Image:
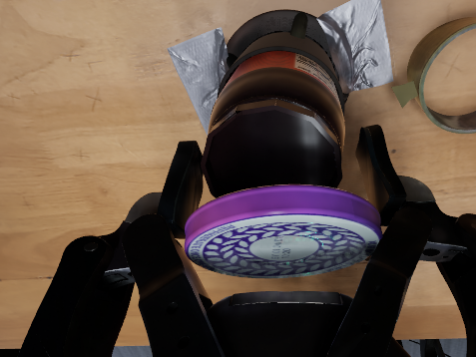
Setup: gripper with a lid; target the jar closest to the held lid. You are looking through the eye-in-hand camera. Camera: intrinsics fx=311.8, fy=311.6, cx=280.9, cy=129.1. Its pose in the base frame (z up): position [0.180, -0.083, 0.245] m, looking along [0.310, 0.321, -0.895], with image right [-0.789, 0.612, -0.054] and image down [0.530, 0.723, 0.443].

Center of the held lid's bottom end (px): (283,230)
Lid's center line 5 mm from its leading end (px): (284,244)
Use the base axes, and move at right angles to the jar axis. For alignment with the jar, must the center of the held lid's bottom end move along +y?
No
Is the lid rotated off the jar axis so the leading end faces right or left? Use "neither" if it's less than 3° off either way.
Left
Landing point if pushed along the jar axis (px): (286,183)
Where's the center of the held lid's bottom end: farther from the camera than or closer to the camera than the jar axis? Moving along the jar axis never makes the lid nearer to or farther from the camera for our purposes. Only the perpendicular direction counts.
Farther
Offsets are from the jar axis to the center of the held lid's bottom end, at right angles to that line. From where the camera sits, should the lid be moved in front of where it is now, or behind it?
in front
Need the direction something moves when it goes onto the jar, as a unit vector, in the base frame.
[0.00, 0.00, -1.00]
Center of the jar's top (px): (270,171)
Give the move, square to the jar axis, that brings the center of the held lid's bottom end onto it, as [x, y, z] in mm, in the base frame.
[1.3, -9.1, 0.0]
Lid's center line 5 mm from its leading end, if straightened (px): (282,241)
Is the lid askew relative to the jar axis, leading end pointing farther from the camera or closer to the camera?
Closer
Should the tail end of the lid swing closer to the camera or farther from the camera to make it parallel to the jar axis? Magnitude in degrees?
24° closer
